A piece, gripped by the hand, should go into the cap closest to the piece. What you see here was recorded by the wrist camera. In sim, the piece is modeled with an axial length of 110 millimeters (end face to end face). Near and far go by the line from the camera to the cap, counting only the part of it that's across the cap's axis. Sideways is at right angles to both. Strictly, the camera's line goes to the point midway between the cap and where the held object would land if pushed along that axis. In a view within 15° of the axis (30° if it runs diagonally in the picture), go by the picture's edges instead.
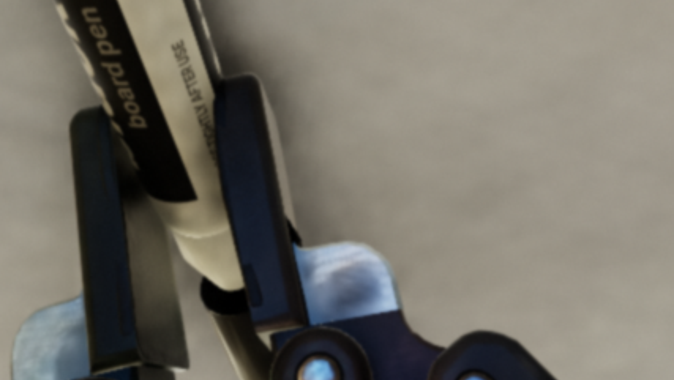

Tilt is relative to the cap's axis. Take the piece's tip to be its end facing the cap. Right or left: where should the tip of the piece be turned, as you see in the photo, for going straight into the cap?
right

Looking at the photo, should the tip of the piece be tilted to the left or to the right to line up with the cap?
To the right.
